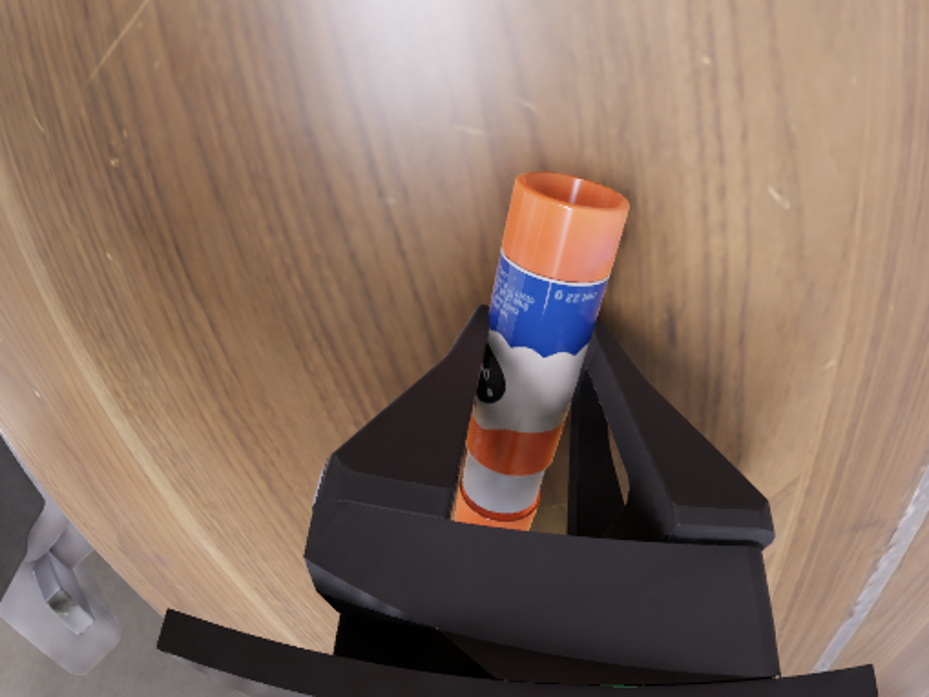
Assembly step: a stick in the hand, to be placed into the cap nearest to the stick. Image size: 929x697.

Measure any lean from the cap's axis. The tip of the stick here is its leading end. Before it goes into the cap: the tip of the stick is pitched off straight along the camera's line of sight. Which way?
Toward the lens
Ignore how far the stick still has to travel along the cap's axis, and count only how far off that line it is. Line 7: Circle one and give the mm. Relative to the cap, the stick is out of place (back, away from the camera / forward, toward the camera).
Forward, toward the camera, 4.3 mm
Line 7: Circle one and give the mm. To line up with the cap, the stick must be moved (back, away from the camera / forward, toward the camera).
Back, away from the camera, 4.3 mm
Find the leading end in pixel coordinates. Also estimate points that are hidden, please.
(500, 484)
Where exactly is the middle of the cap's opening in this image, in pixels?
(500, 489)
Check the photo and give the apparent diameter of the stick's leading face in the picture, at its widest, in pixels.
76 px
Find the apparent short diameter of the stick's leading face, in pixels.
54 px
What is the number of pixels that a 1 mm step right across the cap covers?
3.0
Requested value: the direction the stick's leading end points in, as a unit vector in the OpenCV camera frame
[-0.22, 0.85, 0.48]
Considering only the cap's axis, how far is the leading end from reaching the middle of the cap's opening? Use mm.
7.2 mm
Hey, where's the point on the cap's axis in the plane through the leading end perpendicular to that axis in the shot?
(504, 475)
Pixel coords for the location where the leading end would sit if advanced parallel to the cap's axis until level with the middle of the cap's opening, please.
(496, 498)
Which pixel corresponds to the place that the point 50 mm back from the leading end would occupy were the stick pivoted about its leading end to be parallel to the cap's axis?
(533, 361)
